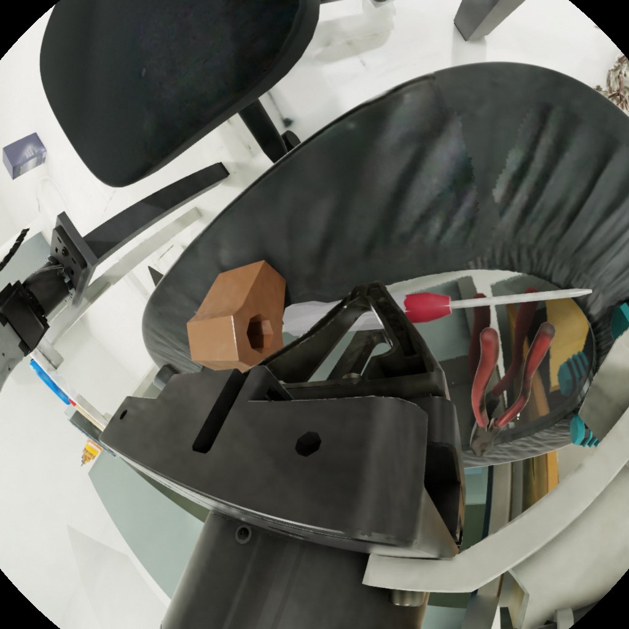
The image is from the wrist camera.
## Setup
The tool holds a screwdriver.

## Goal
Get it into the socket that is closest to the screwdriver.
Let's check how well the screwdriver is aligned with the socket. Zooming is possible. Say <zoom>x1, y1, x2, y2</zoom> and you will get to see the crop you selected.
<zoom>180, 210, 390, 420</zoom>
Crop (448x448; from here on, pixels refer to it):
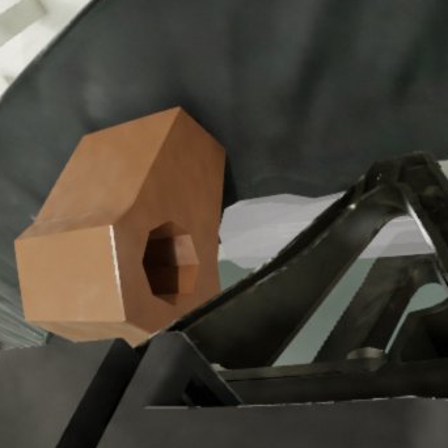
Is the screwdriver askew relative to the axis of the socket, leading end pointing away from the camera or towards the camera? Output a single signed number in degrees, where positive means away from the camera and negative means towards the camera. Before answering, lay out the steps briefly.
If it were straight, the screwdriver would be seen about 55° from end-on
It's seen about 49° from end-on
Its rear end leans 55 - 49 = 6° towards the camera, so its leading end points away from the camera
So: 6
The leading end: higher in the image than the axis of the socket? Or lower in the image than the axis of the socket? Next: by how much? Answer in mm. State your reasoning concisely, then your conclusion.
Leading end at (235, 234), socket at (172, 263)
Gap along the axis ≈ 22.7 mm
Pushed straight in, it lands at (168, 242)
Its miss has a component of 20.6 px up in the image
Scale that way ≈ 3.67 px/mm
Offset = 20.6 / 3.67 = 5.6 mm
So: Higher, 5.6 mm
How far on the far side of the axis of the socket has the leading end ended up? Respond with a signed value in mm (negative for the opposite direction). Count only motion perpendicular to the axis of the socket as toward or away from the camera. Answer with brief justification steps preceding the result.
Leading end at (235, 234), socket at (172, 263)
Gap along the axis ≈ 22.7 mm
Pushed straight in, it lands at (168, 242)
Its miss has a component of 1.8 px towards the camera
Scale that way ≈ 2.42 px/mm
Offset = 1.8 / 2.42 = 0.7 mm
So: -0.7
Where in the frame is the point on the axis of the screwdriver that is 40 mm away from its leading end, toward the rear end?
(378, 221)
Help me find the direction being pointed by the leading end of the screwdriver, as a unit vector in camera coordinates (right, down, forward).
[-0.80, 0.08, 0.59]
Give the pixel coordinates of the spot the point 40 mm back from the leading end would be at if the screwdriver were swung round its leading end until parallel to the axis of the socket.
(385, 216)
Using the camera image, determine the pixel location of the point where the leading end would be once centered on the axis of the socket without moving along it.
(239, 256)
